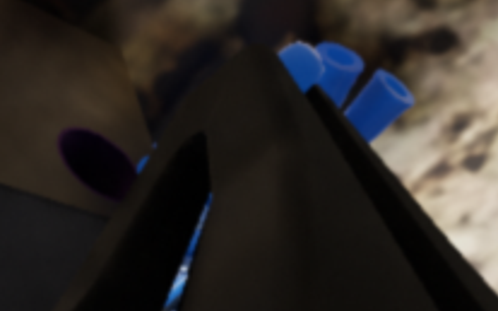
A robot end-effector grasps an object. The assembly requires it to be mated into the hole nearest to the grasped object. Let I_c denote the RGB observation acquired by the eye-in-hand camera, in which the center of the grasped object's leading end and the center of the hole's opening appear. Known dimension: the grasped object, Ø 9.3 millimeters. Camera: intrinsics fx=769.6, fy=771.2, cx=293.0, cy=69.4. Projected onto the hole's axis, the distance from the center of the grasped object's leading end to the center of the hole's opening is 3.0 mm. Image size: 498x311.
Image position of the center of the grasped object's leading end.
(164, 186)

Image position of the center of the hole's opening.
(101, 163)

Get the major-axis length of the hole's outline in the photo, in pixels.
94 px

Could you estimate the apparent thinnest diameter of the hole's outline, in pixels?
48 px

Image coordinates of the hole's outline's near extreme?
(82, 181)

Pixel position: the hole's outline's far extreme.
(117, 148)

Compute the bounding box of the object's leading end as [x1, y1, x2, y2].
[136, 158, 190, 215]

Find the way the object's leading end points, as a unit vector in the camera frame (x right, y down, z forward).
[-0.71, 0.63, 0.30]

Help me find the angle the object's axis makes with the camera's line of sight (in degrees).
60°

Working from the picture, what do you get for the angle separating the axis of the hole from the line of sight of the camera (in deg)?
60°

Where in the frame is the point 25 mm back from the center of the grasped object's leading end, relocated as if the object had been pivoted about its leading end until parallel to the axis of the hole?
(285, 54)

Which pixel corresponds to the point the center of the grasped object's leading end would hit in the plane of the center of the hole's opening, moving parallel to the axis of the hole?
(150, 201)

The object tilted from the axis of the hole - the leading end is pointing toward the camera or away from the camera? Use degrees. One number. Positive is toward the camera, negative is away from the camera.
-3

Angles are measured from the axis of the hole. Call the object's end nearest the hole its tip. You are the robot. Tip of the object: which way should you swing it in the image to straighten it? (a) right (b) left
a

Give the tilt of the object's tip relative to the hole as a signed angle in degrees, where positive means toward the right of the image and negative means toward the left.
-5°
